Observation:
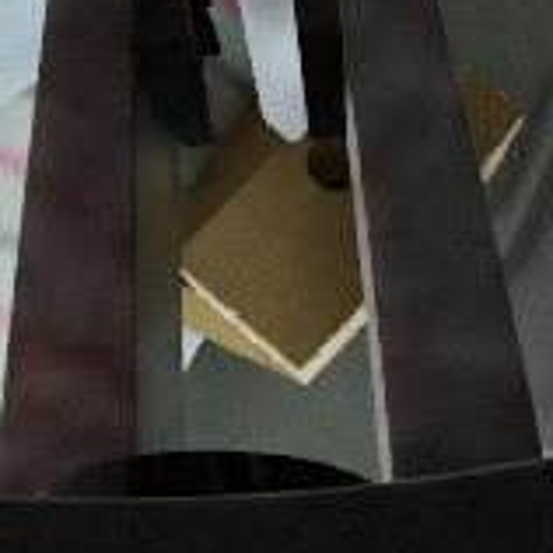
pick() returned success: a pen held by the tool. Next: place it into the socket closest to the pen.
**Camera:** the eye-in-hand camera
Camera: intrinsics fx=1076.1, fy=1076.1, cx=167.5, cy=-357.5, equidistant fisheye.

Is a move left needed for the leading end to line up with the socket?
No
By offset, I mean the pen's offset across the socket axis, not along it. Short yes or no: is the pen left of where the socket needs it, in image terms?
Yes
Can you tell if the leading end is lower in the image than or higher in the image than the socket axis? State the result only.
Higher
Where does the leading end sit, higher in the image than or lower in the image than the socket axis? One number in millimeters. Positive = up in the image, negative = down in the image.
+2.4
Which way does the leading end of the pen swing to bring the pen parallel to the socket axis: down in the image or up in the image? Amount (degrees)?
Up, 7°
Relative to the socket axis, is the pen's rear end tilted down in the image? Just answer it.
No
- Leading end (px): (293, 133)
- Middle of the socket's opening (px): (338, 162)
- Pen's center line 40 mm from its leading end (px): (277, 25)
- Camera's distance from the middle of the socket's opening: 20.1 cm
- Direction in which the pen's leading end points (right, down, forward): [0.15, 0.75, 0.65]
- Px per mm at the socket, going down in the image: 5.2
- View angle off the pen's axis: 23°
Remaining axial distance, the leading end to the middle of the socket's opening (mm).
Hard to tell from nearly end-on: roughly 8 to 29 mm. A look from the side would settle it.
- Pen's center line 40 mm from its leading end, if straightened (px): (284, 54)
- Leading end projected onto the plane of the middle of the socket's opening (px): (295, 153)
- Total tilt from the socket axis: 7°
